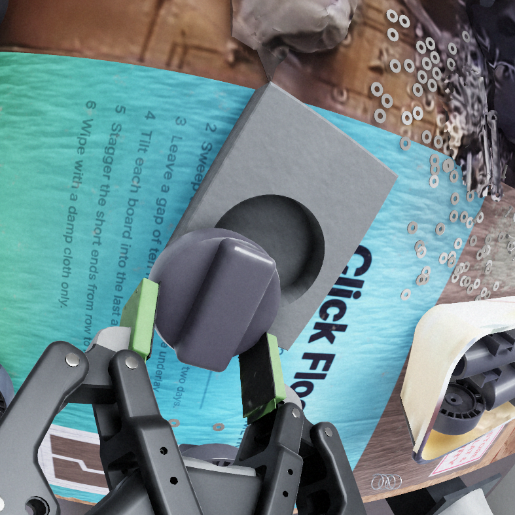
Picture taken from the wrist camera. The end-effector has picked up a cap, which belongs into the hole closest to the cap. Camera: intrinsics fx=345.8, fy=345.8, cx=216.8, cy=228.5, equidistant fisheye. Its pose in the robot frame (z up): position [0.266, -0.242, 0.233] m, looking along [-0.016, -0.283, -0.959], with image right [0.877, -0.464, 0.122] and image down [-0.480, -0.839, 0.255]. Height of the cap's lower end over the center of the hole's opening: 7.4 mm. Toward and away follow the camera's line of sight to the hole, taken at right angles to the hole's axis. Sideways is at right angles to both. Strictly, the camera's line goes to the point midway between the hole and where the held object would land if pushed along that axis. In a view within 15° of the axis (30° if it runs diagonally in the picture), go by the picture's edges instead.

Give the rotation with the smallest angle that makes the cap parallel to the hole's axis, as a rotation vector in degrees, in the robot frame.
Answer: [1, -10, 0]

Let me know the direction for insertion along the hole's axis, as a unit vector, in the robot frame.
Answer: [0.00, 0.00, -1.00]

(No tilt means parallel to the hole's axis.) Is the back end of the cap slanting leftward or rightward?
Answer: It slants rightward.

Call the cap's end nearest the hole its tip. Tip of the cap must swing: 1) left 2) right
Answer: 2

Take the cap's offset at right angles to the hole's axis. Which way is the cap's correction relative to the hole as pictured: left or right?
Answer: Right

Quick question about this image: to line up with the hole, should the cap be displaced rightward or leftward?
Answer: It should be displaced rightward.

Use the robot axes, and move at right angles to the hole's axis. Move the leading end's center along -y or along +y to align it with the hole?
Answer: -y

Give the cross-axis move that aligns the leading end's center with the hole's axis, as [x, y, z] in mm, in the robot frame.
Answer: [32.8, -1.7, 0.0]

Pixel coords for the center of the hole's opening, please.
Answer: (267,256)

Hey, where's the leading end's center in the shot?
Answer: (210,291)

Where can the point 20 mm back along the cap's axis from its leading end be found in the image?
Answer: (221,306)

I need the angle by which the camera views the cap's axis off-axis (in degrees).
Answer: 24

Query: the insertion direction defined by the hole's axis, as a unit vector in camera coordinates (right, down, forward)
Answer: [-0.12, -0.26, 0.96]

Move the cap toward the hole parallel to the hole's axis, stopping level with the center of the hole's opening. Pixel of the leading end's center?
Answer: (209,284)
